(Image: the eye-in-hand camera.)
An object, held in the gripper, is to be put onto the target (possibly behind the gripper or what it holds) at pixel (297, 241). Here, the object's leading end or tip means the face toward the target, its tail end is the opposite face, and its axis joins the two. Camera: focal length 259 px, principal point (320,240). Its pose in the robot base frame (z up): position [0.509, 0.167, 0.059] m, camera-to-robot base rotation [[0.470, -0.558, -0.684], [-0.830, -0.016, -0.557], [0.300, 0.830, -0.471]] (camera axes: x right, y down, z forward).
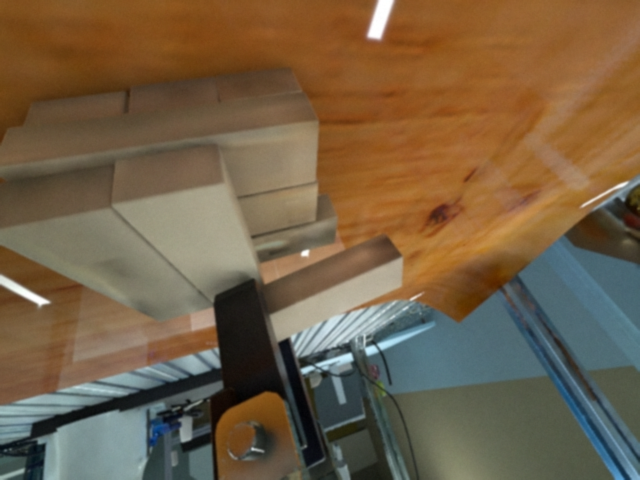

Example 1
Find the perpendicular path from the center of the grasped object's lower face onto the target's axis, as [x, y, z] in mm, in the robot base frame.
[3.1, 2.7, 0.0]

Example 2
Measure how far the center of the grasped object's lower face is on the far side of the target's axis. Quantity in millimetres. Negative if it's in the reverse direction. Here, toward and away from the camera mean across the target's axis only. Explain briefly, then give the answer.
Leading end at (311,281), target at (297,241)
Gap along the axis ≈ 19.3 mm
Pushed straight on, it lands at (299,245)
Its miss has a component of 4.1 px away from the camera
Scale that way ≈ 1.0 px/mm
Offset = 4.1 / 1.0 = 4.1 mm
Answer: +4.1

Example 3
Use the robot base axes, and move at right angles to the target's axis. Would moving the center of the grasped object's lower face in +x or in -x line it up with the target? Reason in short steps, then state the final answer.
Move right ≈ -0.5 mm, along [0.56, -0.83, 0.00]
Move away from the camera ≈ -4.1 mm, along [-0.83, -0.56, 0.00]
x: -0.5 × 0.56 + -4.1 × -0.83 = 3.1 mm
Answer: +x

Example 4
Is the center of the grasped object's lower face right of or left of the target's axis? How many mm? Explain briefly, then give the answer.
Leading end at (311,281), target at (297,241)
Gap along the axis ≈ 19.3 mm
Pushed straight on, it lands at (299,245)
Its miss has a component of 1.1 px right
Scale that way ≈ 2.09 px/mm
Offset = 1.1 / 2.09 = 0.5 mm
Answer: 0.5 mm right

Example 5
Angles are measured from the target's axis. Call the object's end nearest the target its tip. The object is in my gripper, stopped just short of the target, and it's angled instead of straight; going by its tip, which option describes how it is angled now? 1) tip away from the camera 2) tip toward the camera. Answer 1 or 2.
1

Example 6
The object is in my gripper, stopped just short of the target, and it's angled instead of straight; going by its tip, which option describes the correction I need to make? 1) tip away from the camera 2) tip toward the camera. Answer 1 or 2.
2

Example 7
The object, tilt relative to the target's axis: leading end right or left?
left

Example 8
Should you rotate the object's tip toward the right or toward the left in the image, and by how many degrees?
Toward the right, 4°

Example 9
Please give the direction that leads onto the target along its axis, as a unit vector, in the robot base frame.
[0.00, 0.00, -1.00]

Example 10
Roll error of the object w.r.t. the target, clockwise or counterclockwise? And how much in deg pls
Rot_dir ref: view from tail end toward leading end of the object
9 degrees counterclockwise

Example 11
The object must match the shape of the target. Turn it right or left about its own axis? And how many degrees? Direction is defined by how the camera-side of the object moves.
9 degrees right

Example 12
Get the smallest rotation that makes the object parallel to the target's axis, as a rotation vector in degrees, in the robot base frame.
[5, -14, 0]

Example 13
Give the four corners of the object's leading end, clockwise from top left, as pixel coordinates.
(219,303), (385,231), (386,263), (244,325)

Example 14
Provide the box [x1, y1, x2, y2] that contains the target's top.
[249, 216, 339, 264]

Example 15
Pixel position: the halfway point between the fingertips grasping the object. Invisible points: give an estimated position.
(256,314)

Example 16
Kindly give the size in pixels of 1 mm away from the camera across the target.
1.0

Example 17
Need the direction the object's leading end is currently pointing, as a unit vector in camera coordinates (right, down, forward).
[-0.34, -0.67, 0.66]

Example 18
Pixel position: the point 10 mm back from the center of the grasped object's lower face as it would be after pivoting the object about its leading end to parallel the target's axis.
(317,302)

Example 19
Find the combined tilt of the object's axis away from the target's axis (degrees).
14
